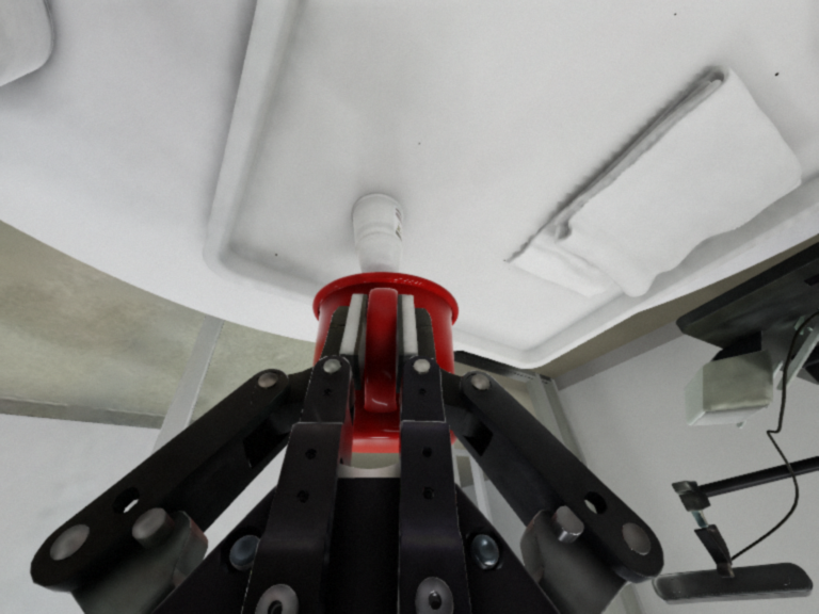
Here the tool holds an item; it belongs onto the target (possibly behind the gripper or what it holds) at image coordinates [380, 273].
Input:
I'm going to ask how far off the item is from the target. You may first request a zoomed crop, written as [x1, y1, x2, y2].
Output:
[230, 170, 520, 460]
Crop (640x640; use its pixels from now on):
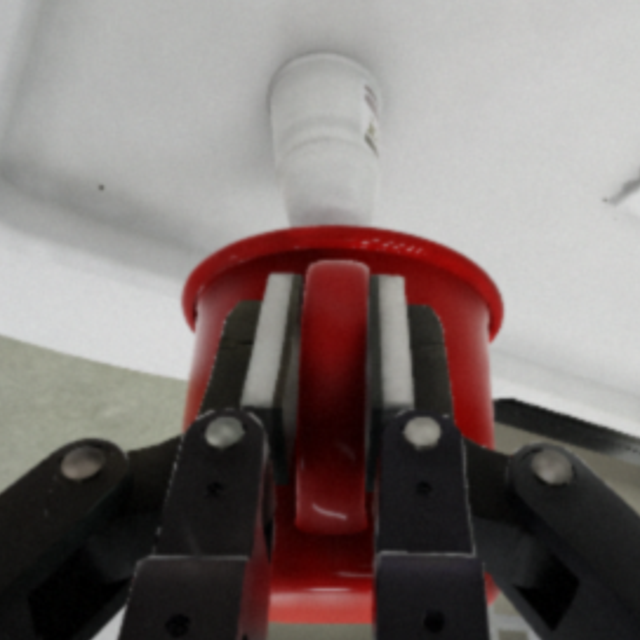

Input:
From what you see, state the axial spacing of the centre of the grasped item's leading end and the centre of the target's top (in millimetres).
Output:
40

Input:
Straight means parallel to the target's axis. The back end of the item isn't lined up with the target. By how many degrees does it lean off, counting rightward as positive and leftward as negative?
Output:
-4°

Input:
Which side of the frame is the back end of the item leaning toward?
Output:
Left

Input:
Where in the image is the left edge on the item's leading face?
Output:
(187, 306)

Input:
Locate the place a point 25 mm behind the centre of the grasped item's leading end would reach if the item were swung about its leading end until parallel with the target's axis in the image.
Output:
(347, 382)

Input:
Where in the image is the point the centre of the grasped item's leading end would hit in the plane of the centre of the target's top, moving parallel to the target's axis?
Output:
(340, 213)

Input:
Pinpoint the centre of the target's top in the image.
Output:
(330, 229)

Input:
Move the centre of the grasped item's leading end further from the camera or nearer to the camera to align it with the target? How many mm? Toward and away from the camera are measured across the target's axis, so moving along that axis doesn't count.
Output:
7 mm further

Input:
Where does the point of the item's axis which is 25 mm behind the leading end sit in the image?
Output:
(341, 389)

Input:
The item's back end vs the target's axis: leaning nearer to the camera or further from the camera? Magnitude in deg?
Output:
10° further

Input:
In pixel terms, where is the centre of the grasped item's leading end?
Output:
(344, 310)

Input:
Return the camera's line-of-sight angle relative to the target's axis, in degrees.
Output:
45

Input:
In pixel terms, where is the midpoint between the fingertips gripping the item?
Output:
(336, 314)

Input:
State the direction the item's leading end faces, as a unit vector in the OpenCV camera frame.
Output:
[0.00, -0.87, 0.49]

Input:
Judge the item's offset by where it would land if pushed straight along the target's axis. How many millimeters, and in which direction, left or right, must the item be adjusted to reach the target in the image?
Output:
3 mm, left
